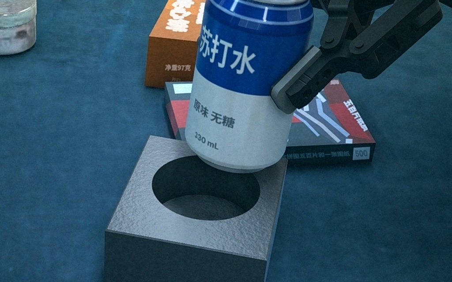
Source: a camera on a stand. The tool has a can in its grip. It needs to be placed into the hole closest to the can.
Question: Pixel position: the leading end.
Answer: [232, 153]
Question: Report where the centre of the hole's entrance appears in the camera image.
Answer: [206, 186]
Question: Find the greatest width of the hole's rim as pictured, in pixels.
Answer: 109 px
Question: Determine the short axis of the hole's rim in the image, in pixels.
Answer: 64 px
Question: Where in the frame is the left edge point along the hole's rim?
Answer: [152, 180]
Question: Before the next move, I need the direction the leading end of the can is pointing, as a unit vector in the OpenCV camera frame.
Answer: [-0.16, 0.86, 0.49]
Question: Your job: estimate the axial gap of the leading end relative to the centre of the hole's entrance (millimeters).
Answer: 11 mm
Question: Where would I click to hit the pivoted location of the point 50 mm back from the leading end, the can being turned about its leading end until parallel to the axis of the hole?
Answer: [240, 84]
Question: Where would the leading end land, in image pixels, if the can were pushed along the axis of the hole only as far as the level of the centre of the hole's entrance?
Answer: [231, 166]
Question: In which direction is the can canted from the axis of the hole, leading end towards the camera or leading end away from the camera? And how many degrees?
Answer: towards, 4°
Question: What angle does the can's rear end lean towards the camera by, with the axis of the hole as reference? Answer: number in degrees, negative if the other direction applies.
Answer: -4
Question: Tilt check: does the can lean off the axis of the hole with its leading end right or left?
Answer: left
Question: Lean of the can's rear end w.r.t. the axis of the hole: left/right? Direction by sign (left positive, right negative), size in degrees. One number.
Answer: -4
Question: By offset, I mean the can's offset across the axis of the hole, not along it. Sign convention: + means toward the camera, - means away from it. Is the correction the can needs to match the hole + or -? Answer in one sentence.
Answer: The correction is +.
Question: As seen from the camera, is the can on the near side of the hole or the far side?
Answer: far
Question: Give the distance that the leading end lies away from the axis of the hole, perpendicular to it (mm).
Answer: 27 mm
